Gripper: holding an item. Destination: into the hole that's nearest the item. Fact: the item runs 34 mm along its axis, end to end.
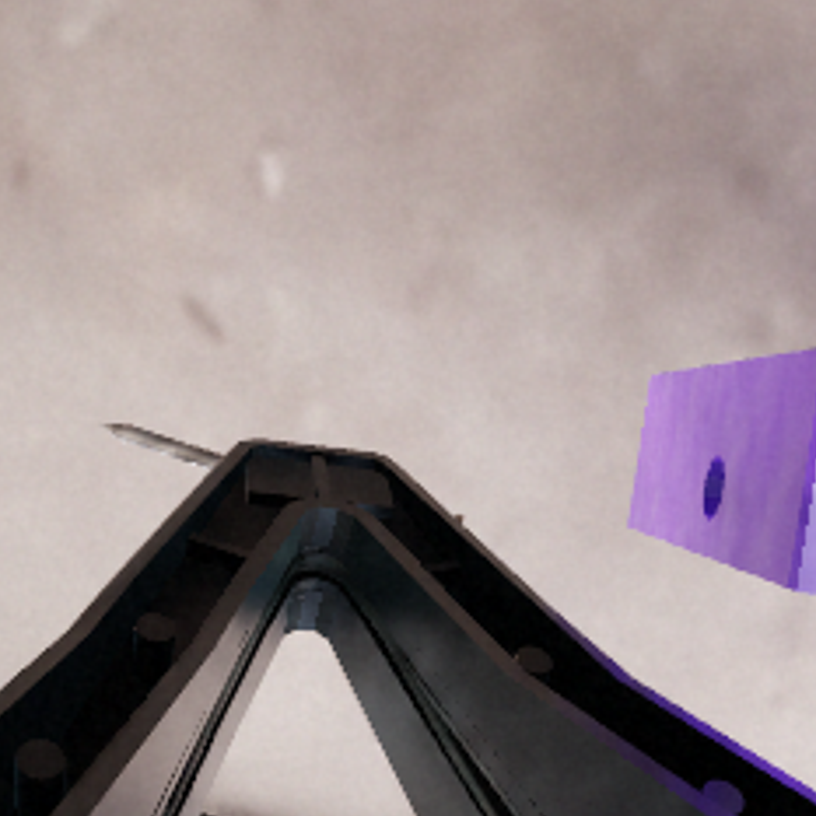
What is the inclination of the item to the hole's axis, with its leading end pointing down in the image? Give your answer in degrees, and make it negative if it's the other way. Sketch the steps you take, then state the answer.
Leading end at (457, 538)
30 mm back along its center line: (136, 436)
If it were straight, that would be at (119, 486)
The difference has a component of 51.8 px up in the image
At about 11.31 px/mm, that's 51.8 / 11.31 = 4.6 mm
Its rear end leans asin(4.6 / 30) = 9° that way, so its leading end points down in the image
Final answer: 9

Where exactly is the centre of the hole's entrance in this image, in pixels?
(713, 487)

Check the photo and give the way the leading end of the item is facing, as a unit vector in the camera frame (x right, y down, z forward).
[0.95, 0.30, -0.03]

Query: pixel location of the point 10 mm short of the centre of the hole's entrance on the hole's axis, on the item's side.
(606, 470)

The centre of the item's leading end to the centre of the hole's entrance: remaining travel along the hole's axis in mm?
22.2 mm

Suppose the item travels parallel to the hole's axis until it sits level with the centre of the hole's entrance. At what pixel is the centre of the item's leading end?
(700, 573)

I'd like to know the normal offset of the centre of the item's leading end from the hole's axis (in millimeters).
7.8
